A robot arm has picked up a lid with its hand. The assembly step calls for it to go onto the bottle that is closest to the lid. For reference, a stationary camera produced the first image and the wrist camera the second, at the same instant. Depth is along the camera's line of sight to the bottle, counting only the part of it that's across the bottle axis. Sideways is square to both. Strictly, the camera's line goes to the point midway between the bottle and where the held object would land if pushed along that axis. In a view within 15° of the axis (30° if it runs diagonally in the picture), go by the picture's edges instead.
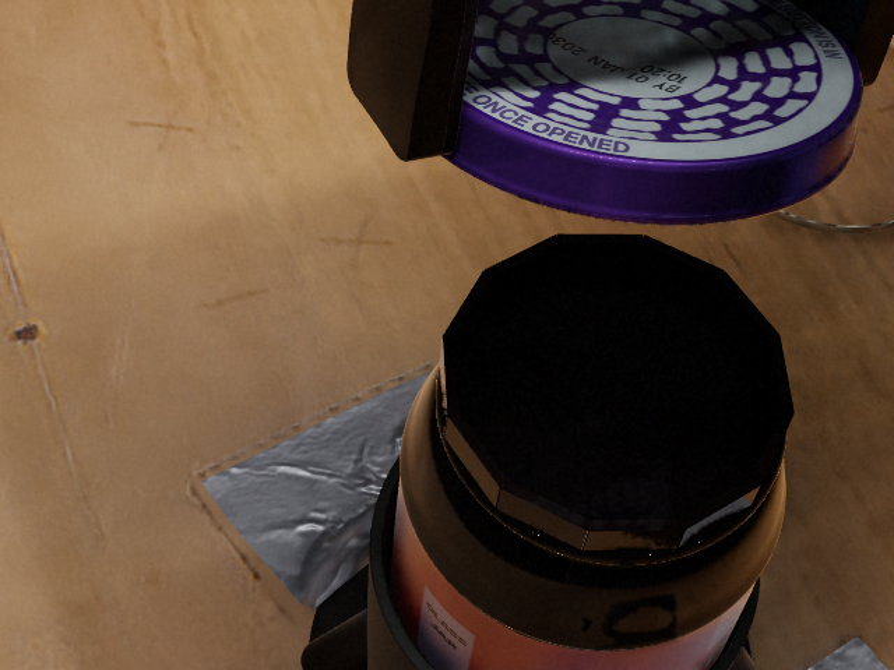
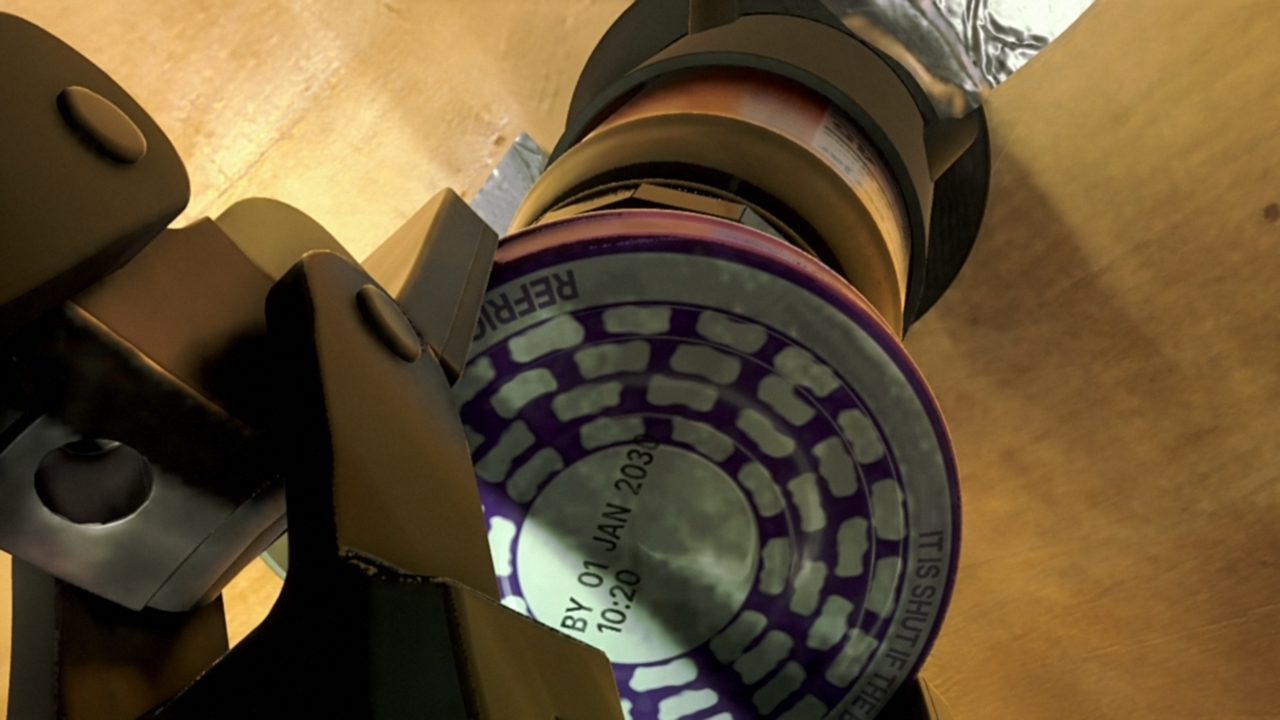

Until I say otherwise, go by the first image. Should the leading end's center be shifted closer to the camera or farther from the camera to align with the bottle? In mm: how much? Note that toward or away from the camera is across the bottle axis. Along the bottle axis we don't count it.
closer, 10 mm
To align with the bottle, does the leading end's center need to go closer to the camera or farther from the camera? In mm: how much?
closer, 10 mm
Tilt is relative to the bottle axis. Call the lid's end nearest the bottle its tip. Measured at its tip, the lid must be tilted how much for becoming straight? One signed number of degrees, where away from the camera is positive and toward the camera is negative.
+20°
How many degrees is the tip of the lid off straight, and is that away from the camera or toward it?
20°, toward the camera
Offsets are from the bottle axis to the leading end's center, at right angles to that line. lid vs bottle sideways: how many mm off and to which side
10 mm, left
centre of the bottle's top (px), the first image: (617, 374)
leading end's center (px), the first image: (623, 99)
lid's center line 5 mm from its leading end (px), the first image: (628, 69)
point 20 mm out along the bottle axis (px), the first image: (637, 308)
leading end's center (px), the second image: (631, 525)
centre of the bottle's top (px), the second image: (651, 392)
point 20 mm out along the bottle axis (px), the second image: (620, 452)
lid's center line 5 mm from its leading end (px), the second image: (637, 547)
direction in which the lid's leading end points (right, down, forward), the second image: [-0.12, -0.31, 0.94]
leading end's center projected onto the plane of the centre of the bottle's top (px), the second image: (718, 332)
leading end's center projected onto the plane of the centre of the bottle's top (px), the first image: (573, 310)
